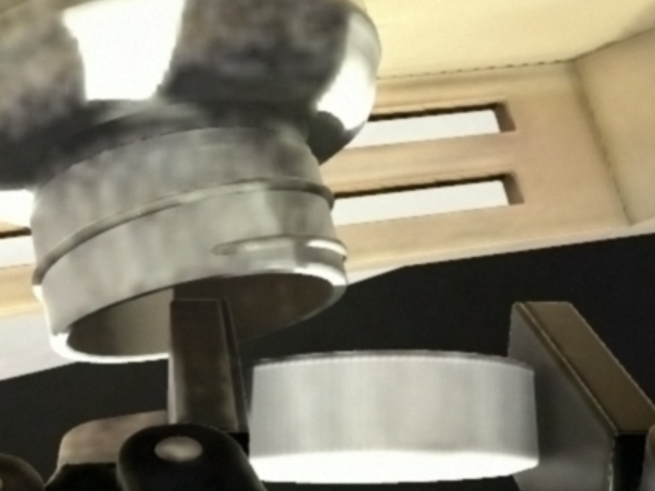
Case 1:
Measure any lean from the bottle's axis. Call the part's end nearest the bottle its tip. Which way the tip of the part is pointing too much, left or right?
It points too much to the right.
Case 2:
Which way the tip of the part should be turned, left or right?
It should be turned to the left.
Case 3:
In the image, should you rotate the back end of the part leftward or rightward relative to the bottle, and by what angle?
Rightward, 12°
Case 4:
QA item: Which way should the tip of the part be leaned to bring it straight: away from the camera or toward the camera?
The tip should be leaned 2° away from the camera.
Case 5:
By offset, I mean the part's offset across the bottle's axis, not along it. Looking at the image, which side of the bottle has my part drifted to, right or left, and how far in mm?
Right, 18.1 mm
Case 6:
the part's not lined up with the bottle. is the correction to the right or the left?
to the left
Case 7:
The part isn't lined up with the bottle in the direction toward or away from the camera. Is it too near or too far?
Too far
